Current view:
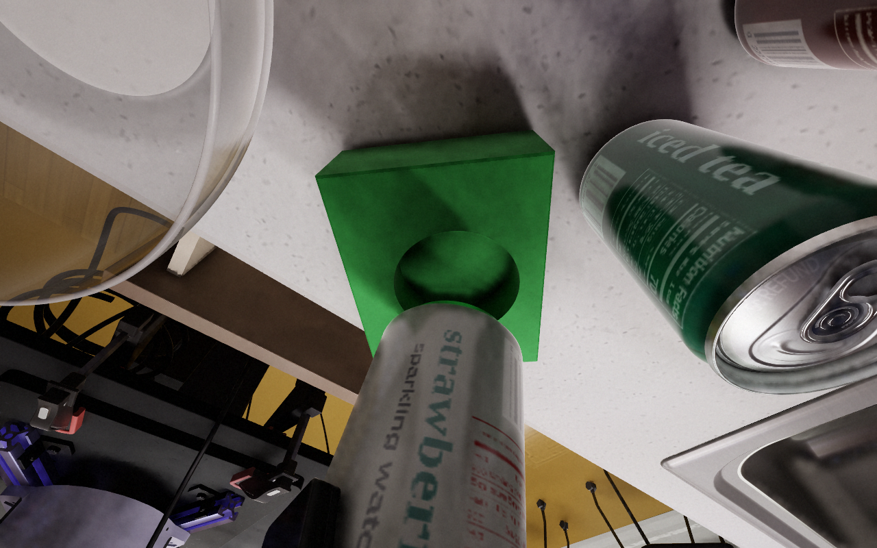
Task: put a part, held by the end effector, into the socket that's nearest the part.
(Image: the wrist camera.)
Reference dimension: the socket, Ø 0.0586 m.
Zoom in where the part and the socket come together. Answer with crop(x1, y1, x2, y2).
crop(180, 78, 650, 548)
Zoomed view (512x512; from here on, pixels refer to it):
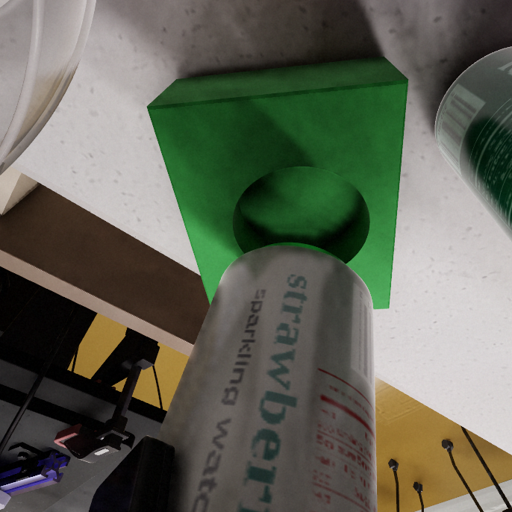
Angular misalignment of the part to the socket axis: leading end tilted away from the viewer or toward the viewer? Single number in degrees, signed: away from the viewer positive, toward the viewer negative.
-5
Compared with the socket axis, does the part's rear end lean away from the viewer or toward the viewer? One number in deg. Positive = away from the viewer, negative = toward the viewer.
5
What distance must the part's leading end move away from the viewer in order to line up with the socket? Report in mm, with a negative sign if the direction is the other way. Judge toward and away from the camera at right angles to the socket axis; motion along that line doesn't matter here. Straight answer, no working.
-10.3
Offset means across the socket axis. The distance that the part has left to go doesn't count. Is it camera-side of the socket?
No.
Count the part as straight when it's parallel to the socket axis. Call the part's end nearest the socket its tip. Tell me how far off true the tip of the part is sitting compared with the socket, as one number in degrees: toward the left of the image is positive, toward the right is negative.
-9°
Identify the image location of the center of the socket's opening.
[300, 227]
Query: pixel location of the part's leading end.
[297, 284]
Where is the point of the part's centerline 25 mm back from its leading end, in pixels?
[286, 341]
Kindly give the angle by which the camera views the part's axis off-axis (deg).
51
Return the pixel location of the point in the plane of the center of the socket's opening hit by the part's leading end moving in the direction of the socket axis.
[297, 246]
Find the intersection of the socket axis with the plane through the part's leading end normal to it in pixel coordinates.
[301, 264]
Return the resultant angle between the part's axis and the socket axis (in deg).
10
